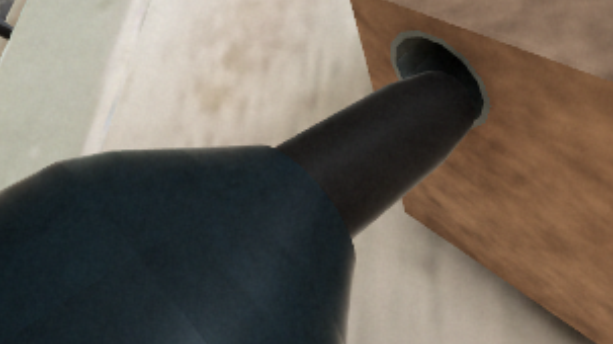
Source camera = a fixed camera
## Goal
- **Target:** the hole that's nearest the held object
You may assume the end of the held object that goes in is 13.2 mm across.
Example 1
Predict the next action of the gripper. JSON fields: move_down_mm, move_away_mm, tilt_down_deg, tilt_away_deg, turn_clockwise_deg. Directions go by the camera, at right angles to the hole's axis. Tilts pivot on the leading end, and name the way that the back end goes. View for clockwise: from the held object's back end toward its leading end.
{"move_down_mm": -2.8, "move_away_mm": 0.6, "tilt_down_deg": 7, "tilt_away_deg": 13, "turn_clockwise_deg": 0}
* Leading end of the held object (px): [442, 104]
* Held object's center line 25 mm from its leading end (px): [303, 199]
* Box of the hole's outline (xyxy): [395, 36, 484, 122]
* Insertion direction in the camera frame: [0.74, -0.66, 0.11]
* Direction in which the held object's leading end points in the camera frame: [0.80, -0.52, 0.31]
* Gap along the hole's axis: 2.1 mm
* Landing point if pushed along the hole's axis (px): [453, 94]
